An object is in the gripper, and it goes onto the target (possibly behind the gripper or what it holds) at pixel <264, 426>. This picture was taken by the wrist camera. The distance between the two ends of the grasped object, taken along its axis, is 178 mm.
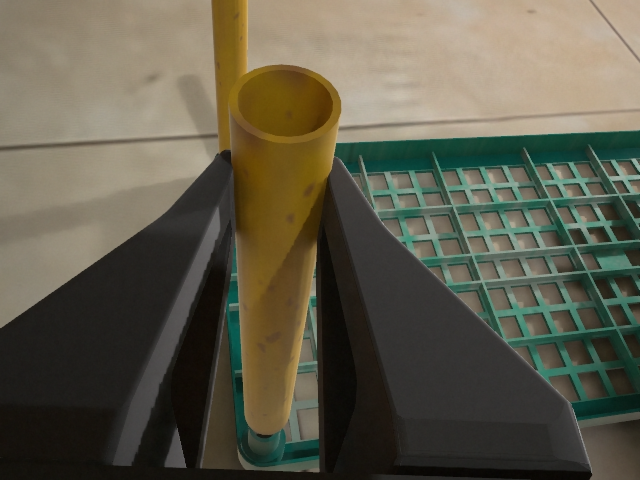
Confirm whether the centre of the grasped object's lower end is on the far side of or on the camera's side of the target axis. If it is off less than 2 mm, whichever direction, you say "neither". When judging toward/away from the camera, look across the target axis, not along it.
camera's side
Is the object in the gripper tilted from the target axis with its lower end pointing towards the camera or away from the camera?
away
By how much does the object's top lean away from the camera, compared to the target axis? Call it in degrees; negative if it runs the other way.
-2
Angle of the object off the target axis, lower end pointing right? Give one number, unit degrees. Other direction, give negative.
1
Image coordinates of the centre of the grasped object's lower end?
(267, 411)
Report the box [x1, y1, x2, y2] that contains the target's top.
[249, 410, 280, 442]
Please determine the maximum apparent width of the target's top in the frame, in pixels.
32
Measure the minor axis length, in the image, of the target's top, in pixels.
31
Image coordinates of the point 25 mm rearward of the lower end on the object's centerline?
(268, 392)
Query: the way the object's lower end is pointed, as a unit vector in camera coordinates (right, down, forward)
[-0.10, 0.55, 0.83]
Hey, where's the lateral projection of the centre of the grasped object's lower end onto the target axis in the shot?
(267, 401)
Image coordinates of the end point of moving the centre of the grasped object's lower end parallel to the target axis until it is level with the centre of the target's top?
(264, 435)
